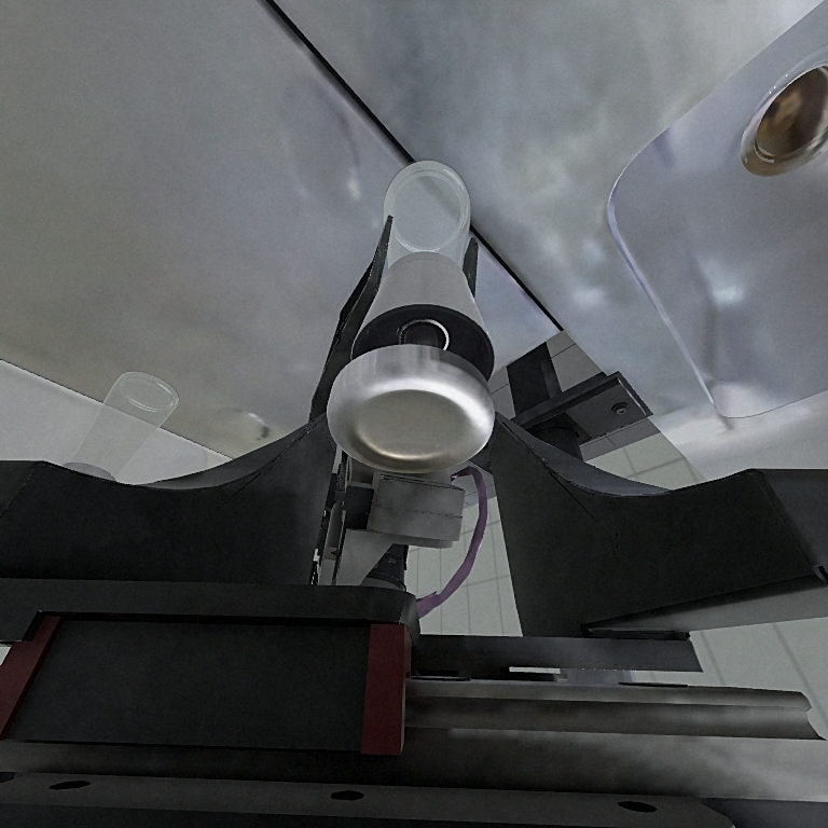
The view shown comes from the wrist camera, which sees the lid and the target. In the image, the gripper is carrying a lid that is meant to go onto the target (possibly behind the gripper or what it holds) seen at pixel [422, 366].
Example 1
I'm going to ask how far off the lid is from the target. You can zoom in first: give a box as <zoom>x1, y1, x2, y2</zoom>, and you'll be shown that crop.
<zoom>320, 180, 580, 440</zoom>
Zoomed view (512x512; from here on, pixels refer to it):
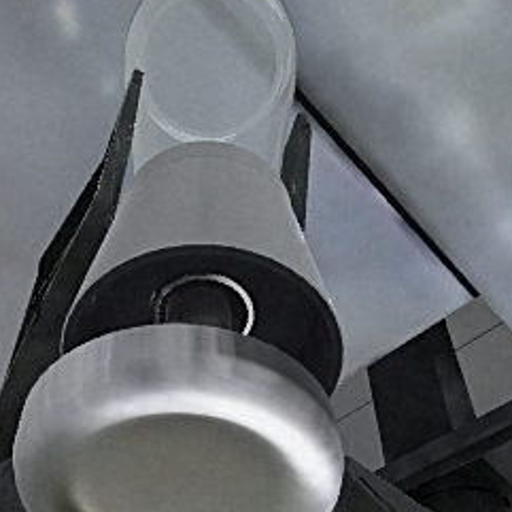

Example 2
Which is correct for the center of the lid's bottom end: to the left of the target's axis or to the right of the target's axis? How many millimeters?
4.2 mm left

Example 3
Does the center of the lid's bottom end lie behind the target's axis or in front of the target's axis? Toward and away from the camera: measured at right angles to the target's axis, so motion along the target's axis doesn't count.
Behind

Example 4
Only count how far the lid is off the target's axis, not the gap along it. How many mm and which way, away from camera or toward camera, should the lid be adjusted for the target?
4.7 mm toward the camera.
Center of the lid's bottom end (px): x=178, y=449
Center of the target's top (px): x=201, y=367
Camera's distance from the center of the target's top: 15.8 cm
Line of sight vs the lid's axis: 48.2°
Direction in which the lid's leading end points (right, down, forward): [0.02, -0.76, 0.65]
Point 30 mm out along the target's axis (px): x=198, y=472
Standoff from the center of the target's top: 20.1 mm
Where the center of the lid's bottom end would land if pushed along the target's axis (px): x=182, y=382
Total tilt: 1.1°
